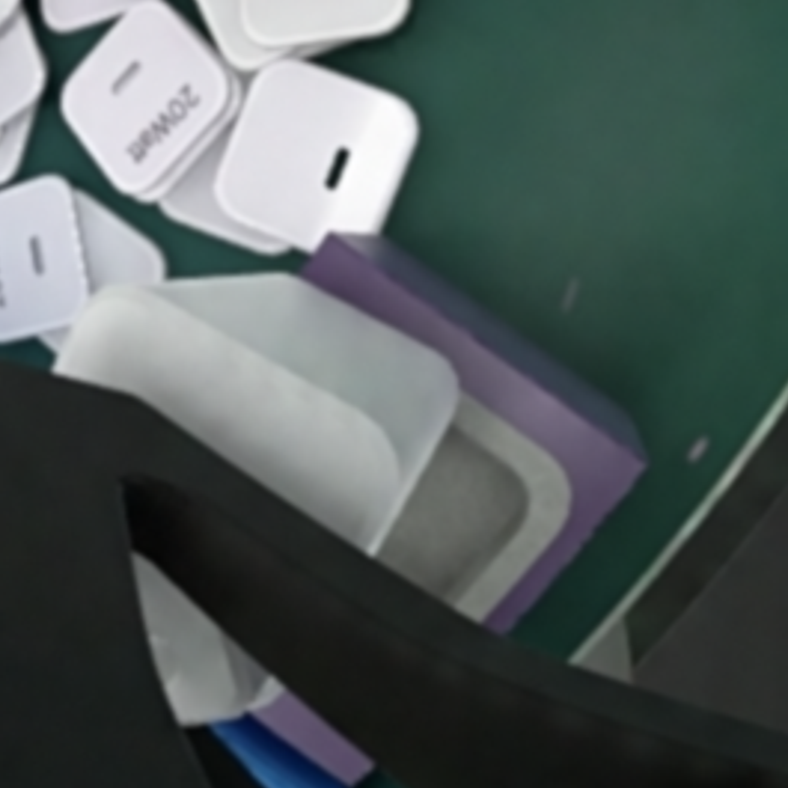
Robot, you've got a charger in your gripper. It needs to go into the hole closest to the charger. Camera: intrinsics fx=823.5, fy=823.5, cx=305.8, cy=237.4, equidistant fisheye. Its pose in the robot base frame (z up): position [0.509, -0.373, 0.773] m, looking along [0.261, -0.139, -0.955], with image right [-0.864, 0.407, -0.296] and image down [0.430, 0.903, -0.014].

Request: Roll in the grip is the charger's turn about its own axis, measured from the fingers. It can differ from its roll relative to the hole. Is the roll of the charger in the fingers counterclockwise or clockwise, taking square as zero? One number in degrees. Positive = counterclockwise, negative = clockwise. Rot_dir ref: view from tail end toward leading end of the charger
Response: 7

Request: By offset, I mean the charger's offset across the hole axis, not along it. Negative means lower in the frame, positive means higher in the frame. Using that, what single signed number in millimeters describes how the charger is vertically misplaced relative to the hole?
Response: +13.8 mm

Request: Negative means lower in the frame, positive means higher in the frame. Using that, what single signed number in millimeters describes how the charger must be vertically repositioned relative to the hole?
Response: -13.8 mm

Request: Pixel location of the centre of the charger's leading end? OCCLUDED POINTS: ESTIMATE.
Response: (312, 419)

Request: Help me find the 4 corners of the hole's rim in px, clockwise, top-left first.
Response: (342, 342), (549, 494), (396, 669), (211, 526)

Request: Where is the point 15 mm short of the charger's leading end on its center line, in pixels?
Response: (277, 443)

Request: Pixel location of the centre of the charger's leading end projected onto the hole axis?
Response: (368, 519)

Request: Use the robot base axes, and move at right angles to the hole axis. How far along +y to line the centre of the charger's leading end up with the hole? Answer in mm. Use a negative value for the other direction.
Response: 15.9

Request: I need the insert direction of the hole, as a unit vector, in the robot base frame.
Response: [0.00, 0.00, -1.00]

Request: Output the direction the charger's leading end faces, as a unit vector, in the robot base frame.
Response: [0.00, 0.00, -1.00]

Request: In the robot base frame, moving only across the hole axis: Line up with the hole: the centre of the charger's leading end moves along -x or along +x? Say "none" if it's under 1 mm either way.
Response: -x

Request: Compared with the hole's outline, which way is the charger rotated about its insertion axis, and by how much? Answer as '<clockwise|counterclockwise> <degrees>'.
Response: counterclockwise 8

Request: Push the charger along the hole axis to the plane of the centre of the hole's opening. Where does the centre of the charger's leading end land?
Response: (317, 416)

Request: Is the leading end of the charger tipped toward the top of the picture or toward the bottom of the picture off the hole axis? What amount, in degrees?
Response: 0°

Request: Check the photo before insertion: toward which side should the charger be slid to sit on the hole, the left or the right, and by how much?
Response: The right, 8.0 mm

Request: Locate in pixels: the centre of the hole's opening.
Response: (371, 514)

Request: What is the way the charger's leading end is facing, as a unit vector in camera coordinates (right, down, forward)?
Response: [0.29, 0.02, 0.96]

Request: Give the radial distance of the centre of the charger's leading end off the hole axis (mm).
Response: 15.9
